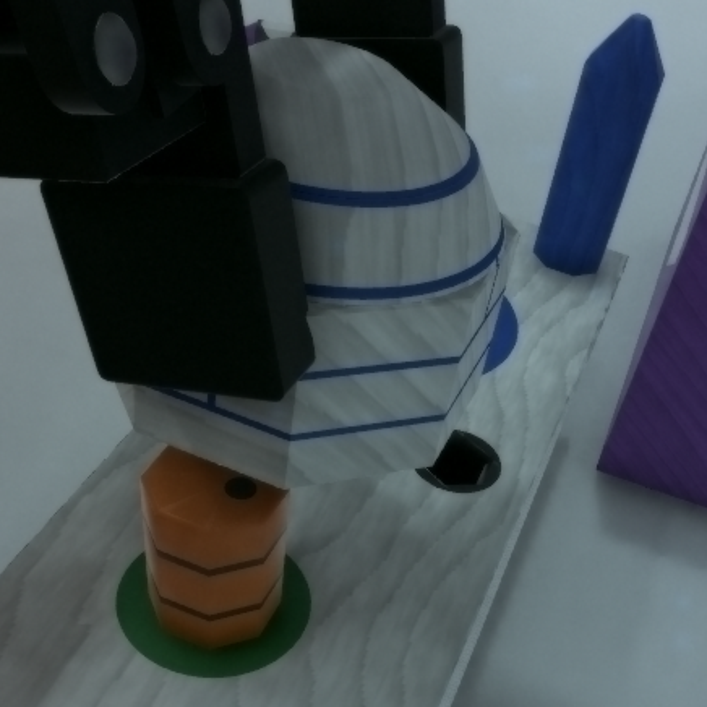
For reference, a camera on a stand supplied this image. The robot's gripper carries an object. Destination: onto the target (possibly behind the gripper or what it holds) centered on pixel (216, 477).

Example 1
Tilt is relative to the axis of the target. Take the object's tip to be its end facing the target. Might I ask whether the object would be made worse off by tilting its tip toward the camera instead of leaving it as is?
Yes
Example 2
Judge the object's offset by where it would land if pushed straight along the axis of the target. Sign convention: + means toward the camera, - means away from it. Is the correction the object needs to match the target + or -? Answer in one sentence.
The correction is +.
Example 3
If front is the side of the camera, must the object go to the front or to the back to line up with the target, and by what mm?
To the front, 8.2 mm.
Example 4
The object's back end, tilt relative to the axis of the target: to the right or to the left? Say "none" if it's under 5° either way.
none
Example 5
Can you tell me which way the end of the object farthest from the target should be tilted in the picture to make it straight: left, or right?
Left
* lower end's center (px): (292, 367)
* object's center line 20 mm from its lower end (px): (312, 187)
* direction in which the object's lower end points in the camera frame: [-0.18, 0.68, 0.71]
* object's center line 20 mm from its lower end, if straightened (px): (305, 192)
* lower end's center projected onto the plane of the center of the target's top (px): (288, 432)
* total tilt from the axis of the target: 4°
